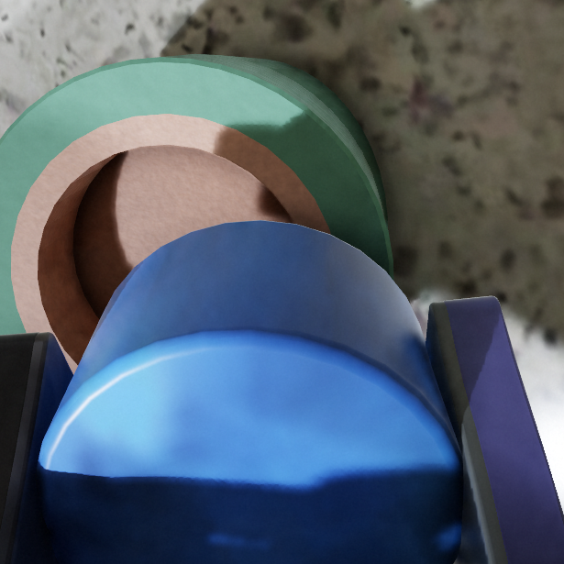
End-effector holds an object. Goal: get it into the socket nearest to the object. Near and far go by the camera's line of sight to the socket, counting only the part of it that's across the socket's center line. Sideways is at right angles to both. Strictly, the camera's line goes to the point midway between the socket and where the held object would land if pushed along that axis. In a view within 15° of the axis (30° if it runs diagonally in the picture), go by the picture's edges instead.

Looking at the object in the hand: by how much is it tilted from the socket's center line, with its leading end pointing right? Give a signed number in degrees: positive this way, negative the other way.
-7.2
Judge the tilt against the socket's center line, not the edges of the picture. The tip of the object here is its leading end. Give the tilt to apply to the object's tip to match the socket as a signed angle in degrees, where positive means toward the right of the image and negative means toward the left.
+7.2°
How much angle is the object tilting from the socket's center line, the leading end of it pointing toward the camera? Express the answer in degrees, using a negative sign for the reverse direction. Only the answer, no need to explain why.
6.0
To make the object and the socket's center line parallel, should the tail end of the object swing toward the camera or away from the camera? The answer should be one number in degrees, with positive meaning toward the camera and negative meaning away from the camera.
6.0
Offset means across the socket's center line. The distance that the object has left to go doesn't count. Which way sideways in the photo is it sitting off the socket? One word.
right
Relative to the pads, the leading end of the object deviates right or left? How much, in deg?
2.1 degrees right
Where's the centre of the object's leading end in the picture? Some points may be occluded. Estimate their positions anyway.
(259, 369)
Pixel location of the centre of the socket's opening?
(171, 285)
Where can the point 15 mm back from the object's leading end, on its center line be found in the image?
(254, 445)
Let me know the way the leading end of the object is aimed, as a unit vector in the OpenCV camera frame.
[0.05, -0.44, 0.90]
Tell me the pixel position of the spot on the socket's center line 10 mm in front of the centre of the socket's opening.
(155, 307)
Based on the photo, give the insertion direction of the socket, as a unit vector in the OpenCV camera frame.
[0.12, -0.30, 0.95]
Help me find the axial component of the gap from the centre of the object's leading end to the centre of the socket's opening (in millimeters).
20.0
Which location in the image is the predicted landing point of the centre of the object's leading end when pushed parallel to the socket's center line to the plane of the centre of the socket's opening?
(272, 313)
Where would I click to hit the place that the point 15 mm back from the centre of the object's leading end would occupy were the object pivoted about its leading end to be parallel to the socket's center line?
(244, 427)
